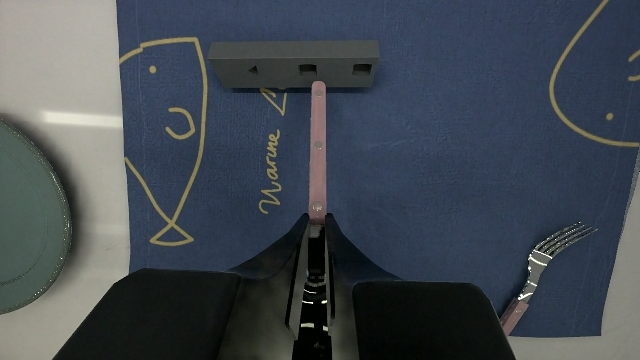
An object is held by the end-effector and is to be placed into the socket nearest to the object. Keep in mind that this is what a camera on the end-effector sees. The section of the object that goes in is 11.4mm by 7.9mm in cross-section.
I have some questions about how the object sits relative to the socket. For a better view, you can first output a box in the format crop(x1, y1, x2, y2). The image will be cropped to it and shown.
crop(270, 40, 370, 140)
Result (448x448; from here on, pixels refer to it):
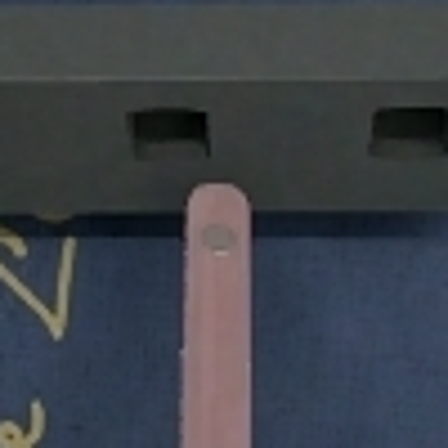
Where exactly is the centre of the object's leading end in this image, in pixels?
(217, 196)
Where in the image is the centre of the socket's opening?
(168, 135)
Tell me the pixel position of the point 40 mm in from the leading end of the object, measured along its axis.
(215, 381)
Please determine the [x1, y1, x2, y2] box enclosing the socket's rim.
[124, 108, 210, 161]
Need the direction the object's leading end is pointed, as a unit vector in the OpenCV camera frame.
[0.01, -0.95, 0.31]
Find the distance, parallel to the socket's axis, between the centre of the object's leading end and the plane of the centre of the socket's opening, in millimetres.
14 mm
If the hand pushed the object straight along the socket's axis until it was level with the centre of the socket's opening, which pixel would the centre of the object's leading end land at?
(219, 138)
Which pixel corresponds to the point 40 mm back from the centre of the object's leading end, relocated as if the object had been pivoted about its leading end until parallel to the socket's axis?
(212, 377)
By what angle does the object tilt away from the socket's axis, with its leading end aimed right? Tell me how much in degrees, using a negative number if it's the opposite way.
-1
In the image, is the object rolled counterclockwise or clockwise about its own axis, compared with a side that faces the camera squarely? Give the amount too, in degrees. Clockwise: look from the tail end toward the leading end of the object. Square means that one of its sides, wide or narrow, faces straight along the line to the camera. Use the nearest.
Clockwise, 4°
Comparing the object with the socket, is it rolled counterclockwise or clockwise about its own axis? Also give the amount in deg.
Clockwise, 7°
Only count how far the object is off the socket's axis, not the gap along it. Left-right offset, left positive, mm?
-10 mm
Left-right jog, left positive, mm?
10 mm
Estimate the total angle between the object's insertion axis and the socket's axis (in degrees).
2°
